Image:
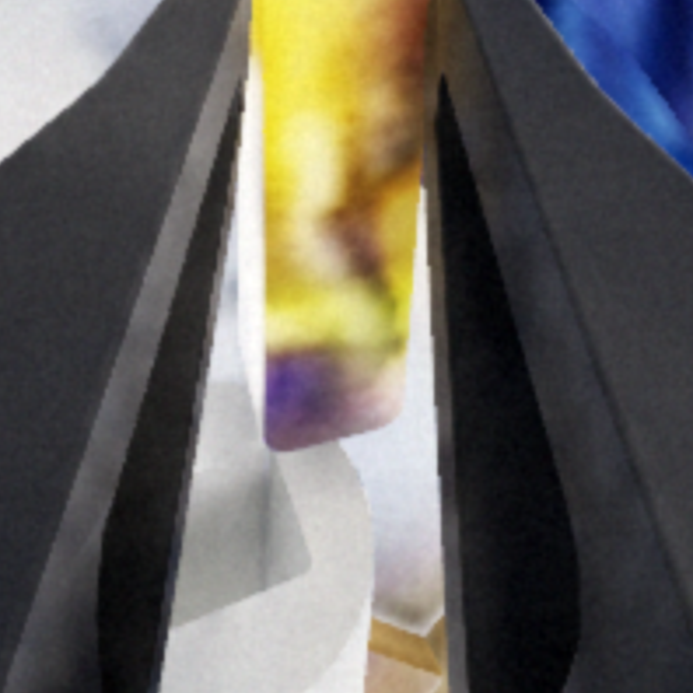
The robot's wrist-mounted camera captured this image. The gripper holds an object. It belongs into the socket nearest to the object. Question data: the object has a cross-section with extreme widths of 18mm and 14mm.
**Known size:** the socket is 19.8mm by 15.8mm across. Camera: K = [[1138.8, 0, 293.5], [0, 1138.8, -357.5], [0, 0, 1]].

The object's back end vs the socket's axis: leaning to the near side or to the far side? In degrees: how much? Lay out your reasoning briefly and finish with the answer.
Leading end at (319, 389)
50 mm back along its center line: (328, 84)
If it were straight, that would be at (338, 77)
The difference has a component of 7.0 px to the near side
At about 6.83 px/mm, that's 7.0 / 6.83 = 1.0 mm
Its back end leans asin(1.0 / 50) = 1° that way, so its leading end points to the far side
Answer: 1° to the near side

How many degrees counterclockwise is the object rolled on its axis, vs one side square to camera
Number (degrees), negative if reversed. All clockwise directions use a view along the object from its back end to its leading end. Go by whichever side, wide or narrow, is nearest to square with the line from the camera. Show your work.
Across its leading end, its midline runs from (256, 404) to (381, 374)
Square to the camera, that would run from (255, 385) to (384, 393)
So it's rolled about 17° counterclockwise
Answer: +17

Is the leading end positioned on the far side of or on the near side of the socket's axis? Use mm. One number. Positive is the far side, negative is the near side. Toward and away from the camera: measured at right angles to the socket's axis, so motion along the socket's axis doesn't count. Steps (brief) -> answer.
Leading end at (319, 389), socket at (219, 533)
Gap along the axis ≈ 18.0 mm
Pushed straight in, it lands at (314, 482)
Its miss has a component of 54.2 px to the far side
Scale that way ≈ 8.43 px/mm
Offset = 54.2 / 8.43 = 6.4 mm
Answer: +6.4

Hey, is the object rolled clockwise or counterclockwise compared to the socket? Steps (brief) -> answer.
Across its leading end, its midline runs from (256, 404) to (381, 374)
Matched to the socket, that would run from (258, 412) to (378, 367)
So it's rolled about 7° clockwise
Answer: Clockwise
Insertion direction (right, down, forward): [-0.03, 0.92, 0.38]
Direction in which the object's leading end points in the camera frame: [-0.01, 0.92, 0.40]
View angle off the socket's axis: 30°
